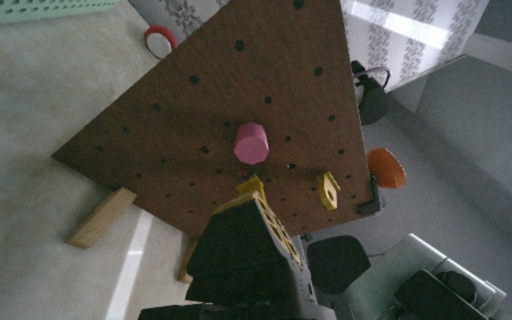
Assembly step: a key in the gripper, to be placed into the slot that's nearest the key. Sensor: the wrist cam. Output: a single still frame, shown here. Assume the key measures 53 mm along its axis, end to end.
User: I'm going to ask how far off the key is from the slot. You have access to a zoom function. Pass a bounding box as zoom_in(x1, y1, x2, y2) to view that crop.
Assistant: zoom_in(200, 100, 300, 200)
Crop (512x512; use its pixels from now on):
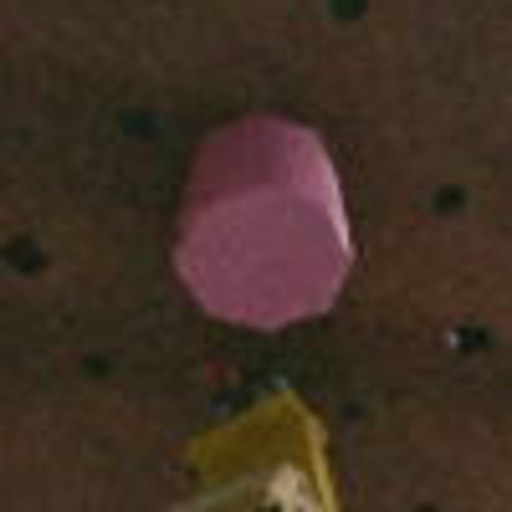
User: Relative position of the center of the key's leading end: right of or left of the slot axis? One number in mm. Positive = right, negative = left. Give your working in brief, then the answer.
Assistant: Leading end at (247, 387), slot at (228, 389)
Gap along the axis ≈ 2.2 mm
Pushed straight in, it lands at (248, 380)
Its miss has a component of 19.1 px right
Scale that way ≈ 4.63 px/mm
Offset = 19.1 / 4.63 = 4.1 mm
Answer: 4.1
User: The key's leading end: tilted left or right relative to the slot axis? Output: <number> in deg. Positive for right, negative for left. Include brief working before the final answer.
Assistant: Leading end at (247, 387)
20 mm back along its center line: (258, 455)
If it were straight, that would be at (244, 459)
The difference has a component of 13.3 px right
At about 5.18 px/mm, that's 13.3 / 5.18 = 2.6 mm
Its tail end leans asin(2.6 / 20) = 7° that way, so its leading end points left
Answer: -7
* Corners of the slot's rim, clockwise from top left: (188, 370), (223, 354), (267, 408), (233, 422)
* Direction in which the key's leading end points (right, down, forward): [-0.14, -0.58, 0.80]
